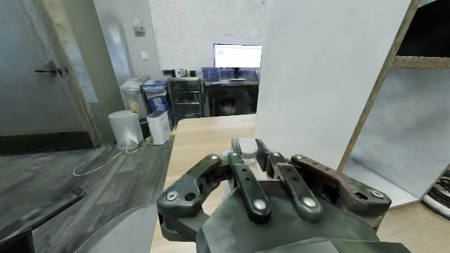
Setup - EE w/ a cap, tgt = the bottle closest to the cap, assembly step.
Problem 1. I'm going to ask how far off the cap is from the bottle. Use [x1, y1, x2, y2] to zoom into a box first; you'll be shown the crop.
[180, 100, 280, 200]
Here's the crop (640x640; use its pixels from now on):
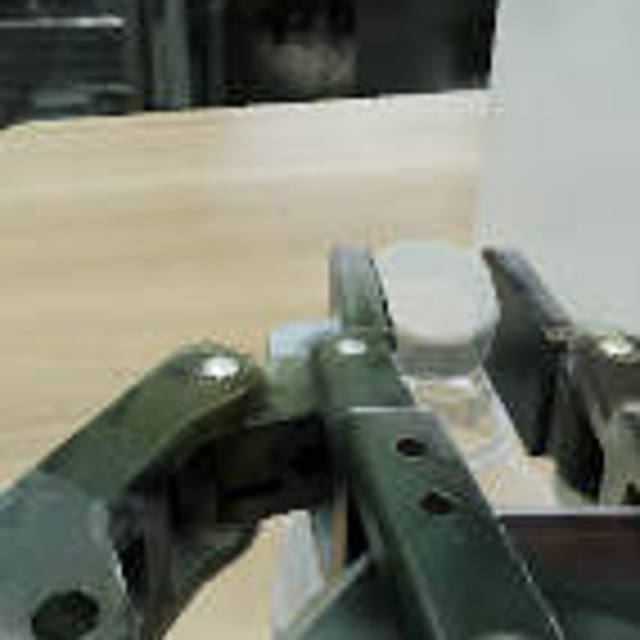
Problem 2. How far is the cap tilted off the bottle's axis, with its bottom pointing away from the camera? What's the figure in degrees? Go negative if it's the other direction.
16
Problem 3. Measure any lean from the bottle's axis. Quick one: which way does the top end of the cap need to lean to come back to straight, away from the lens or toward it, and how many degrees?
Away from the lens, 16°
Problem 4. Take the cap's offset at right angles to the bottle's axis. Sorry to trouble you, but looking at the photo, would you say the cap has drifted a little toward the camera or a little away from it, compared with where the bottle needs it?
toward
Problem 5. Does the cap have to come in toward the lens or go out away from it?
out
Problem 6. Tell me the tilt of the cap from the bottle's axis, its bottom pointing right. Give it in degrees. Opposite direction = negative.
-4
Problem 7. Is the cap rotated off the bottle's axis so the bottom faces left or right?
left
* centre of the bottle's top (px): (443, 369)
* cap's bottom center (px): (425, 325)
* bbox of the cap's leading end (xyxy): [358, 275, 493, 380]
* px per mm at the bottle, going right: 5.2
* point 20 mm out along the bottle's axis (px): (452, 282)
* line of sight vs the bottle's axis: 54°
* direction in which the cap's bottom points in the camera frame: [-0.03, 0.76, 0.65]
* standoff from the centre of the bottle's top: 11.5 mm
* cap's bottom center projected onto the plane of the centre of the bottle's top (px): (420, 374)
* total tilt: 17°
